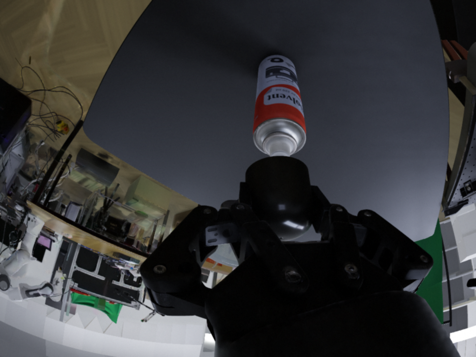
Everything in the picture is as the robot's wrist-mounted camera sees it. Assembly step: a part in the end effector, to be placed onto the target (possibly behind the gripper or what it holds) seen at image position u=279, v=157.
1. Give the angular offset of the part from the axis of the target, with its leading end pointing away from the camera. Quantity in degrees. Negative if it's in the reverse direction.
-2

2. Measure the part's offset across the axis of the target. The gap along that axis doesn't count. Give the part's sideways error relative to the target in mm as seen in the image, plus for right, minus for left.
-2.4 mm

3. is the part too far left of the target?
yes

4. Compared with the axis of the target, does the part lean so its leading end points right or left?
left

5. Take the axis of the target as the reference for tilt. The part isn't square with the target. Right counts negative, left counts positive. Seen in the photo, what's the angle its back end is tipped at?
-4°

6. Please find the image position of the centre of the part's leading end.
(277, 175)

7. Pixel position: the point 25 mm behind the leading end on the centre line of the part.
(278, 202)

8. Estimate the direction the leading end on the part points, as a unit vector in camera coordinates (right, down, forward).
[0.04, -0.84, 0.54]

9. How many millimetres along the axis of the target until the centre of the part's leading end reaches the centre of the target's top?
20.0 mm

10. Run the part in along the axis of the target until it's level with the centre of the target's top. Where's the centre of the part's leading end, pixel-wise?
(277, 156)

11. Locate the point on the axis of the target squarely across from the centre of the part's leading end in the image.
(279, 176)

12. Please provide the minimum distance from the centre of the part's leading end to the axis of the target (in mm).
2.8
